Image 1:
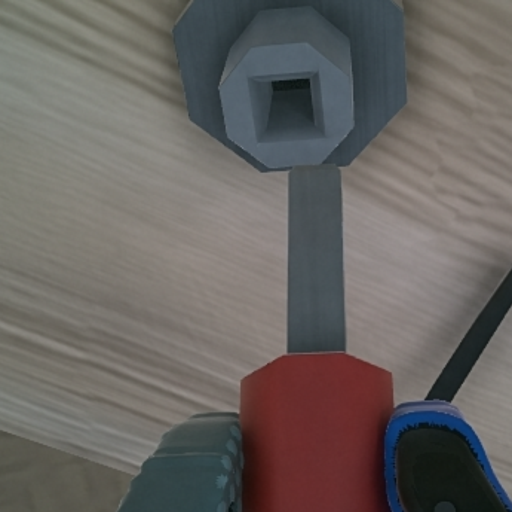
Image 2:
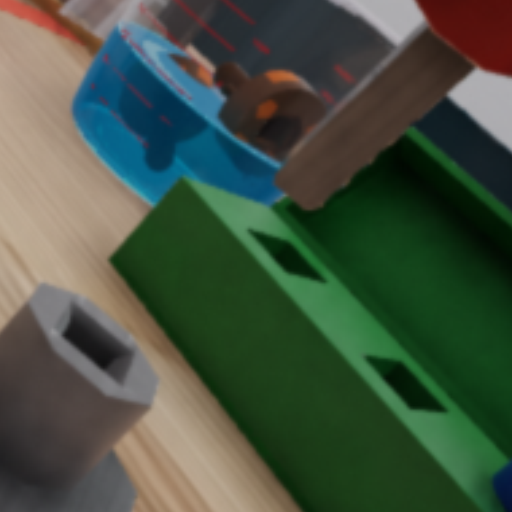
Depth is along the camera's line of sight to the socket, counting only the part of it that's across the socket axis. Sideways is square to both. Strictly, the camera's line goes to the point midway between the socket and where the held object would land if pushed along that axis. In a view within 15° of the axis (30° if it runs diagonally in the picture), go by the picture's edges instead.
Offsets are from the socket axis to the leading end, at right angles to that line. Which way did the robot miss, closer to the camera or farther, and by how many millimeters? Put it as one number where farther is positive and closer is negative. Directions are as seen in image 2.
+5.3 mm
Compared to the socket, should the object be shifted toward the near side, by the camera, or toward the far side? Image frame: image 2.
Toward the near side, 5.3 mm.
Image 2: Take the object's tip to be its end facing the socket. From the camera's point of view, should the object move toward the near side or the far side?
Toward the near side.
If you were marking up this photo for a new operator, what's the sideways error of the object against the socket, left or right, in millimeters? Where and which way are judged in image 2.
Right, 6.1 mm
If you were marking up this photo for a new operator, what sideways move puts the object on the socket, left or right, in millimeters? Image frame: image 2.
Left, 6.1 mm
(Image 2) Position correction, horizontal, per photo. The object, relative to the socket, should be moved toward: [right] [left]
Left
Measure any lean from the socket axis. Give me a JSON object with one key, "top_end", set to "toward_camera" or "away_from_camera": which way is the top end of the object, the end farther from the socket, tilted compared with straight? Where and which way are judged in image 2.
{"top_end": "toward_camera"}
